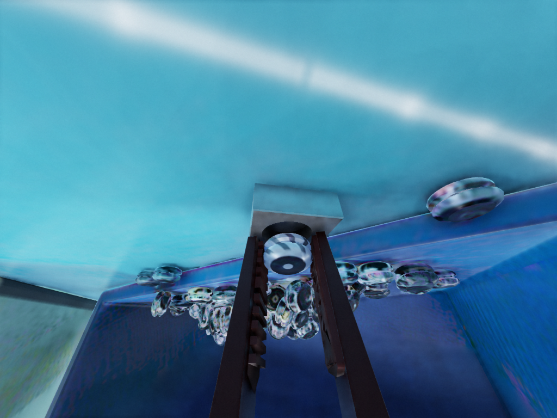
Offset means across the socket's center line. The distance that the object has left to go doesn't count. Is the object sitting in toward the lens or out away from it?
out
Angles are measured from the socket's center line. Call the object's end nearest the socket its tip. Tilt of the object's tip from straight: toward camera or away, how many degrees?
Away, 13°
